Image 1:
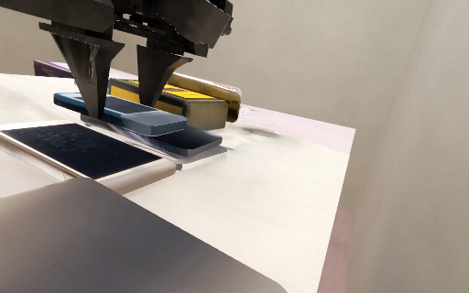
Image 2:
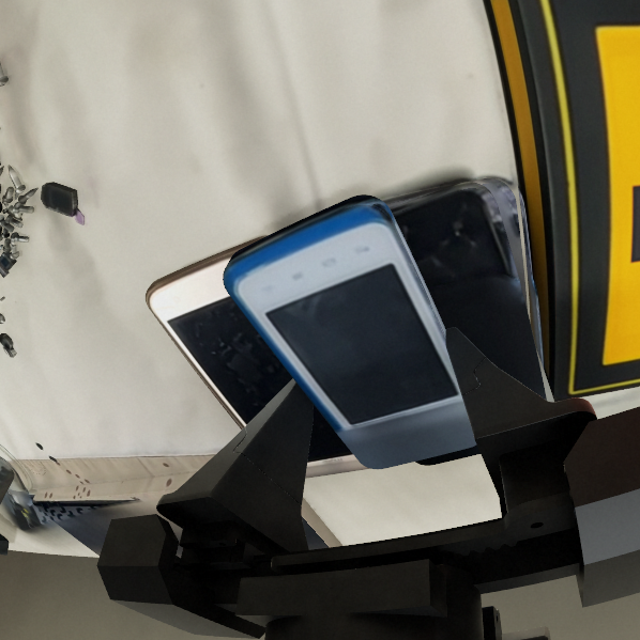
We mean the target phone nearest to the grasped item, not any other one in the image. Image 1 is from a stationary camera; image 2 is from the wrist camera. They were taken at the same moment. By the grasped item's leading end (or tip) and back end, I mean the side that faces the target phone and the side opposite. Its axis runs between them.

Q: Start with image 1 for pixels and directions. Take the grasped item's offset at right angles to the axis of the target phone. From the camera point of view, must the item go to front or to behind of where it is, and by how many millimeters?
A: To behind, 5.1 mm
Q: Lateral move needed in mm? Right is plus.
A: 32.6 mm
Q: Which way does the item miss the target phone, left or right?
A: left
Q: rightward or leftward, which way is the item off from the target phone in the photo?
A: leftward
